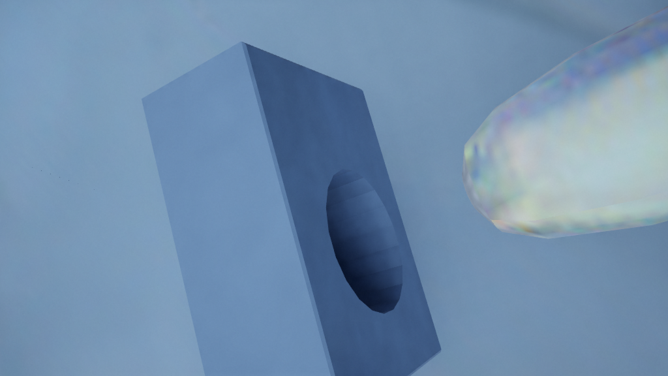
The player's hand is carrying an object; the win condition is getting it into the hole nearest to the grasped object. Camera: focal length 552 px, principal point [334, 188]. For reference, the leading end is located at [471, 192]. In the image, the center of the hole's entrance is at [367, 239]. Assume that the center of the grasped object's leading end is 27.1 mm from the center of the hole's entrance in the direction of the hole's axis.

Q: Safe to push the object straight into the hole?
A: No. Swing the object's back end 3° toward the bottom of the picture, pivoting on its leading end. Move the object 3 mm toward the bottom of the picture and 12 mm toward the viewer. Then guide it straight in.
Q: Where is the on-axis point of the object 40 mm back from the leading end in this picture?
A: [633, 127]
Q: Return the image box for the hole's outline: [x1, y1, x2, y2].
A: [326, 169, 402, 313]
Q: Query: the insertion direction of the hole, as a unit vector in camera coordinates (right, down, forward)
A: [-0.83, 0.32, 0.45]
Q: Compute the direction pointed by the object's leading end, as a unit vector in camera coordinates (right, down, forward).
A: [-0.82, 0.37, 0.44]
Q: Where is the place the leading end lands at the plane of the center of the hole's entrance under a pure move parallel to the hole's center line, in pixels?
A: [381, 222]
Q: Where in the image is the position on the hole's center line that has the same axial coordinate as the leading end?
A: [464, 208]
